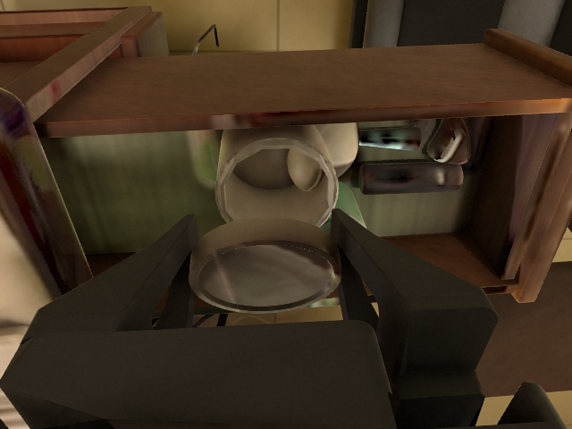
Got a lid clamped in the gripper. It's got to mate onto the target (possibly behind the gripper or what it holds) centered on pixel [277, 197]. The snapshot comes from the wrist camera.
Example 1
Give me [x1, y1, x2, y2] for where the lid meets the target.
[100, 80, 420, 400]
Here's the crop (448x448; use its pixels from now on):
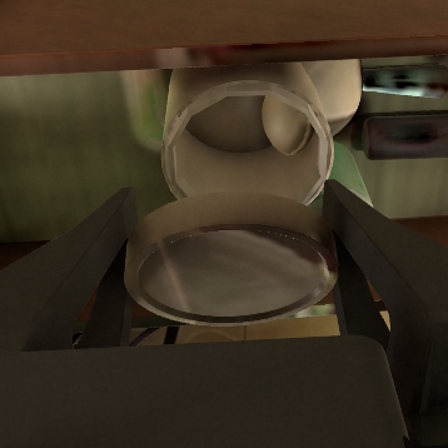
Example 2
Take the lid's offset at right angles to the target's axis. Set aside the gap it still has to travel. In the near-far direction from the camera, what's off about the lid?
It's too far from the camera.
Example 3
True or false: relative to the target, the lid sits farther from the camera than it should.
True
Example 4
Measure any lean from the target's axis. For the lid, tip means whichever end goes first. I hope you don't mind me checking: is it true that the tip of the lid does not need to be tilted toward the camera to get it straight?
Yes
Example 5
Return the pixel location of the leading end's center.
[231, 251]
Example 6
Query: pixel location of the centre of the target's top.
[248, 163]
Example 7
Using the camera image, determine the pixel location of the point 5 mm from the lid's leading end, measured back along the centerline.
[232, 268]
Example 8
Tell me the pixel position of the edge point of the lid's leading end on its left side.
[128, 257]
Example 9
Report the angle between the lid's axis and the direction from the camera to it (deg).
59°
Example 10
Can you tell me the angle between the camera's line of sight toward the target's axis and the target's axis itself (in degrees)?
32°
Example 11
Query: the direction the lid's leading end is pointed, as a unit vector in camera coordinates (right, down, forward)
[-0.06, -0.80, 0.60]
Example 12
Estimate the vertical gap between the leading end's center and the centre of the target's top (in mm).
27.6 mm
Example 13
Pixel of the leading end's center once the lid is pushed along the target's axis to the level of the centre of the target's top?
[228, 190]
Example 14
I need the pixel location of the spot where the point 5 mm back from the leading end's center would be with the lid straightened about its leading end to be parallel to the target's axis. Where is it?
[232, 264]
